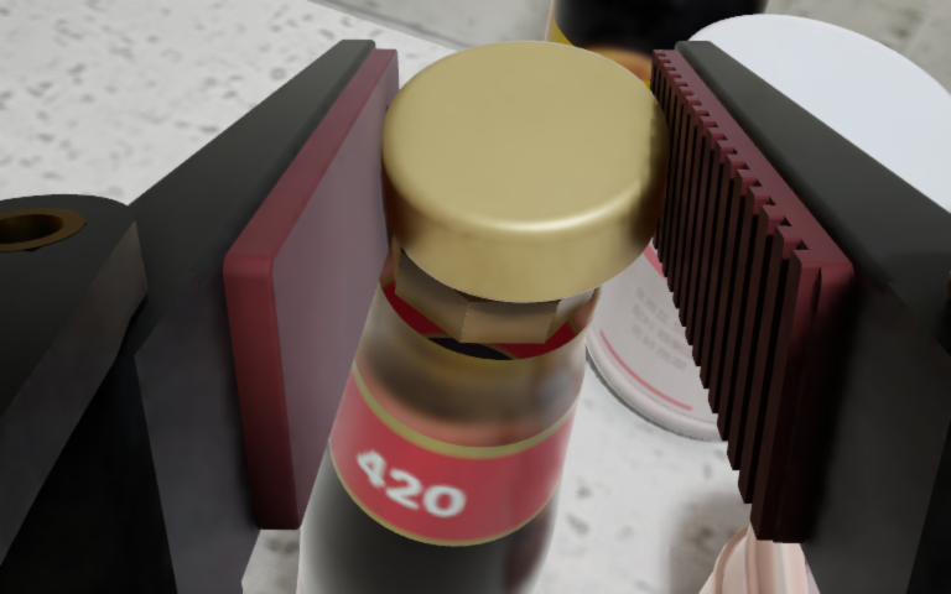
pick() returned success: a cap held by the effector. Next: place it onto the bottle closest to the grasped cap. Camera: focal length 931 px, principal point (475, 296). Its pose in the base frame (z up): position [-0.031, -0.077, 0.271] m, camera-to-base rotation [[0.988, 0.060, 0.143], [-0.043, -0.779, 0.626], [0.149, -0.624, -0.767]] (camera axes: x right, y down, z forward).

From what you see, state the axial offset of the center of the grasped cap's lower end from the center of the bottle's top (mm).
4.8
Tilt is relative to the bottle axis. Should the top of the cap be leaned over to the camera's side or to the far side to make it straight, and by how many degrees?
To the far side, 2 degrees.
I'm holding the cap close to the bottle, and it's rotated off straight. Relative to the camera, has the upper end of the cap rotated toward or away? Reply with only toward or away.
toward
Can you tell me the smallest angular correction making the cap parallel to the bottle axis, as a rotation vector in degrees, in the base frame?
[0, 10, 0]
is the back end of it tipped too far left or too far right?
left
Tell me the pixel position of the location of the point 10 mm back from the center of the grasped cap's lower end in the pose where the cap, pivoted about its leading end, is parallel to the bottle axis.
(538, 137)
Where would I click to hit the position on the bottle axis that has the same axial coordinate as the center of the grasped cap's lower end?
(508, 195)
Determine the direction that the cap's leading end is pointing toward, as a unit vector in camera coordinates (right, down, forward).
[0.02, 0.63, 0.78]
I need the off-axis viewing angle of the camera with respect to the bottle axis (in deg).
45
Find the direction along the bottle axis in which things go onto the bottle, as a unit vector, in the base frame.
[0.00, 0.00, -1.00]
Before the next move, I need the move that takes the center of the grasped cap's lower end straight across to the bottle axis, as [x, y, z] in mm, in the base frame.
[-1.8, 0.4, 0.0]
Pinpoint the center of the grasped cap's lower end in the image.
(522, 198)
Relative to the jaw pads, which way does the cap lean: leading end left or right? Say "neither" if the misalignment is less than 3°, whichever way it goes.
neither
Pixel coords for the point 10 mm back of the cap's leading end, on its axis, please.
(524, 136)
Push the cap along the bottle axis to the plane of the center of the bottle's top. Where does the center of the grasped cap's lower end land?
(515, 224)
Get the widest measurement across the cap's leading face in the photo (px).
272
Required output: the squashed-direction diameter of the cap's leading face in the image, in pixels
194
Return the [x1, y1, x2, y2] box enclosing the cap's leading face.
[387, 109, 658, 304]
